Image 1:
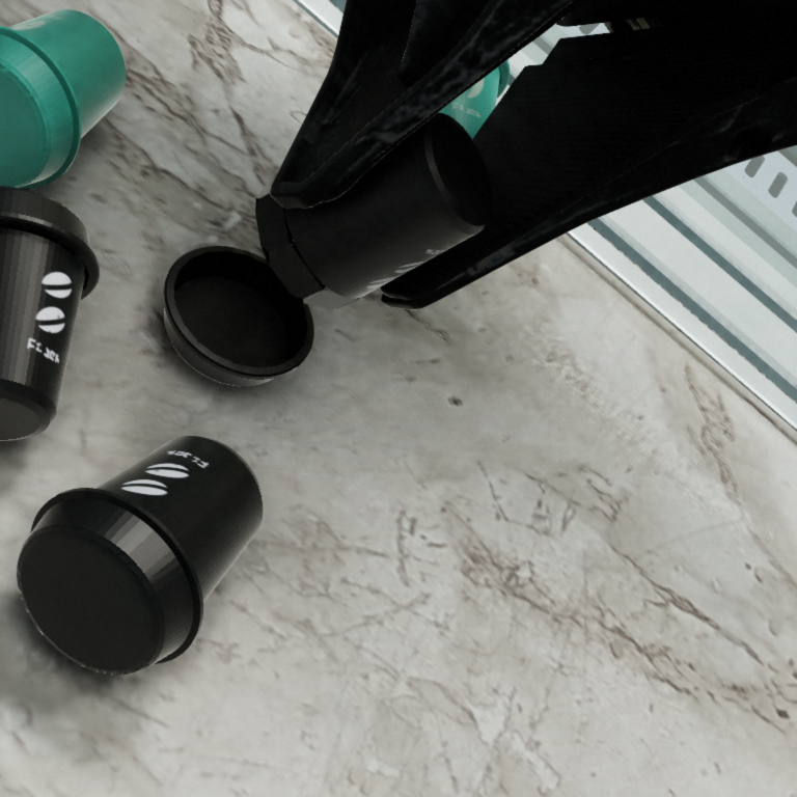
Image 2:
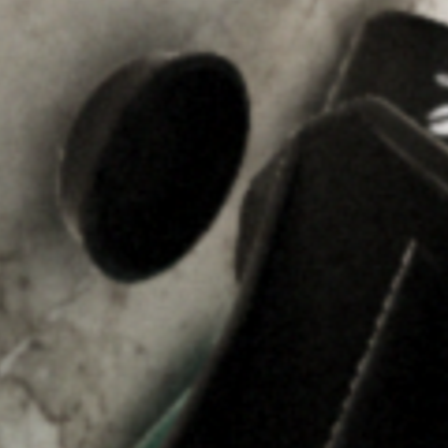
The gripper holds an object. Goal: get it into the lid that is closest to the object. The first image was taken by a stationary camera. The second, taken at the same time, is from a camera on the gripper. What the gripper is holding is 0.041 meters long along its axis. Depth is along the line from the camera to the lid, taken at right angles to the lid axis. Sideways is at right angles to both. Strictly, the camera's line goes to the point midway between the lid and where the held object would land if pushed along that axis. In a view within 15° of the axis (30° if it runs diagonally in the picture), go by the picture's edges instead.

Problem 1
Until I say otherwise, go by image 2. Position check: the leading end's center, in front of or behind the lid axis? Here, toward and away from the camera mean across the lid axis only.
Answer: in front

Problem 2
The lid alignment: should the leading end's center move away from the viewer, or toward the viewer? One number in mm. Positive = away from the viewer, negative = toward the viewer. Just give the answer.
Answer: +2.9

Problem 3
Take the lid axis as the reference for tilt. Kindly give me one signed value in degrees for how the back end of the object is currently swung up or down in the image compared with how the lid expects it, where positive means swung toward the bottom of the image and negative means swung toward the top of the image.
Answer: -7°

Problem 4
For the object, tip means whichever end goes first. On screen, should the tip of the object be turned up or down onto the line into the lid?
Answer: up

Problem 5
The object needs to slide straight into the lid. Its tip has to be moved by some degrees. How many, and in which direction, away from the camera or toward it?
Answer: 25 degrees, toward the camera.

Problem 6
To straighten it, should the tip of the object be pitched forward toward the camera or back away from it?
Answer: The tip should be pitched forward toward the camera.

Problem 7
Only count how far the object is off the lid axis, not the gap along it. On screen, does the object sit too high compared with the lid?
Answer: Yes

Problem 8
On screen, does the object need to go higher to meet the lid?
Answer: No
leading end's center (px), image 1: [303, 242]
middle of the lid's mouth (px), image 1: [242, 308]
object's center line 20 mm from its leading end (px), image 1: [377, 208]
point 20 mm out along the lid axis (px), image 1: [277, 253]
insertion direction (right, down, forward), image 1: [-0.46, 0.53, 0.71]
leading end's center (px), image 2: [325, 236]
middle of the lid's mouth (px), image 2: [175, 172]
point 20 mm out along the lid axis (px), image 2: [284, 229]
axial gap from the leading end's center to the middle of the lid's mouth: 27.3 mm
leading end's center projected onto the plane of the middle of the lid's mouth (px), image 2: [171, 156]
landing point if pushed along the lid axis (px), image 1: [253, 317]
